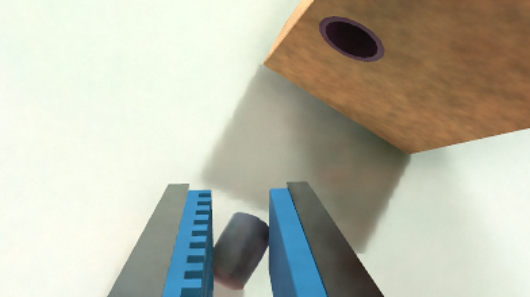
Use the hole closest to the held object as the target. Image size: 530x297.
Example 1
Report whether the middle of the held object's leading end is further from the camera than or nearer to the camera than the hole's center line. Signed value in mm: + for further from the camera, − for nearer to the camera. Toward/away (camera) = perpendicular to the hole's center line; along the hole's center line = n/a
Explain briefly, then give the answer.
Leading end at (253, 224), hole at (351, 40)
Gap along the axis ≈ 35.4 mm
Pushed straight in, it lands at (343, 55)
Its miss has a component of 16.5 px further from the camera
Scale that way ≈ 2.68 px/mm
Offset = 16.5 / 2.68 = 6.2 mm
Answer: 6.2

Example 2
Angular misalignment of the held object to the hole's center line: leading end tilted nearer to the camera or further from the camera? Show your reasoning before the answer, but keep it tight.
If it were straight, the held object would be seen about 86° from end-on
It's seen about 64° from end-on
Its tail end leans 86 - 64 = 22° nearer to the camera, so its leading end points further from the camera
Answer: Further
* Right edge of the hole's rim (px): (376, 53)
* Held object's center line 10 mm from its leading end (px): (228, 269)
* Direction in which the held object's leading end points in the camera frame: [0.46, -0.80, 0.39]
